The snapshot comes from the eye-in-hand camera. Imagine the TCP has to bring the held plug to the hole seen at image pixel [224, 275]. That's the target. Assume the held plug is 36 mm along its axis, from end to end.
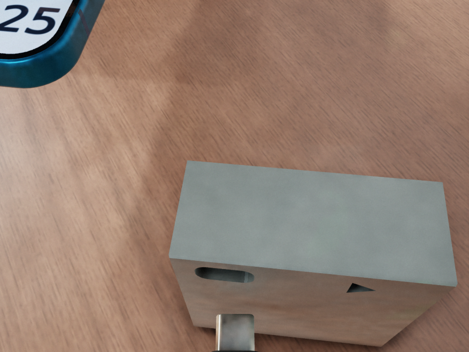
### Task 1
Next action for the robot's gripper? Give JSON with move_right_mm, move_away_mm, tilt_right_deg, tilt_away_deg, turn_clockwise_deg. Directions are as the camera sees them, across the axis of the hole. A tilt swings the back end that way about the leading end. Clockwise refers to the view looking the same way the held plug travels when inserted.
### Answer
{"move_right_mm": -3.2, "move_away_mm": -14.0, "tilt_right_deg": -6, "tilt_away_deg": 1, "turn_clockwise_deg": 0}
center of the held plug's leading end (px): (235, 315)
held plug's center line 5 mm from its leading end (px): (235, 338)
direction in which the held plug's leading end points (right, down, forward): [0.01, -0.85, 0.53]
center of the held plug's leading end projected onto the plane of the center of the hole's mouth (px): (237, 297)
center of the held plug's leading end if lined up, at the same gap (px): (222, 294)
